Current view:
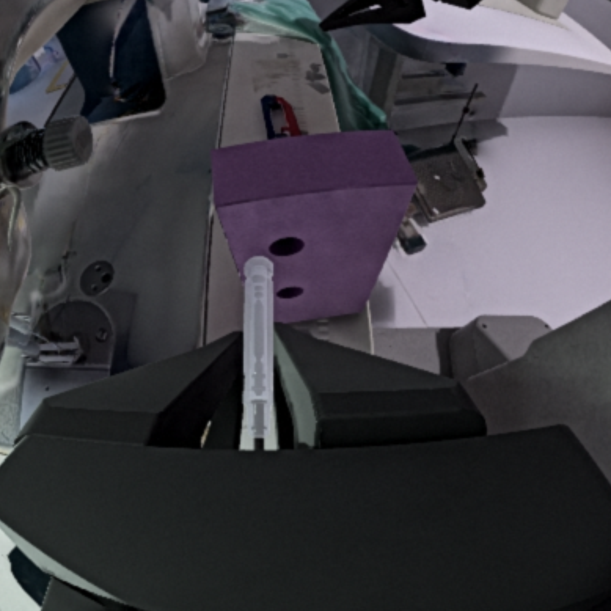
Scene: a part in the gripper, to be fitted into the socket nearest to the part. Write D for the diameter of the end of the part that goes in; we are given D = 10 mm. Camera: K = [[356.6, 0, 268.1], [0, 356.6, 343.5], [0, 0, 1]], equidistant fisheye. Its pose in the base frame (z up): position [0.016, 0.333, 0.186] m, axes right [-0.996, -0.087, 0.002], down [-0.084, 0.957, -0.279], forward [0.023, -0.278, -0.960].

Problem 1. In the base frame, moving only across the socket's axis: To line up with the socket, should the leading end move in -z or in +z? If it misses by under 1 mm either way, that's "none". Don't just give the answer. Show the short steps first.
Move right ≈ 10.2 mm, along [-0.97, -0.21, 0.09]
Move away from the camera ≈ -4.0 mm, along [-0.09, -0.02, -1.00]
z: 10.2 × 0.09 + -4.0 × -1.0 = 4.9 mm
Final answer: +z
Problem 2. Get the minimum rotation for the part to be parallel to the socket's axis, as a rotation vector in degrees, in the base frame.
[-1, 0, 7]
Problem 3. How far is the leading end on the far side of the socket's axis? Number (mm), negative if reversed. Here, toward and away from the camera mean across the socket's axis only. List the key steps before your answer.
Leading end at (258, 261), socket at (286, 247)
Gap along the axis ≈ 1.7 mm
Pushed straight in, it lands at (258, 257)
Its miss has a component of 5.8 px away from the camera
Scale that way ≈ 1.46 px/mm
Offset = 5.8 / 1.46 = 4.0 mm
Final answer: 4.0
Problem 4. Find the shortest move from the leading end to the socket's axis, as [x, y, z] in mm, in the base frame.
[-9.6, -2.1, 4.9]
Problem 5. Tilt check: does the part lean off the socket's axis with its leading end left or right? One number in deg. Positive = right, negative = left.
7
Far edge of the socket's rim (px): (287, 255)
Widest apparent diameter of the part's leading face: 27 px
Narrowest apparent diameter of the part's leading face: 14 px
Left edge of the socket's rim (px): (268, 249)
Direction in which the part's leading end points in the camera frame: [-0.01, -0.95, 0.30]
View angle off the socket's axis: 59 deg
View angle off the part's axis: 59 deg
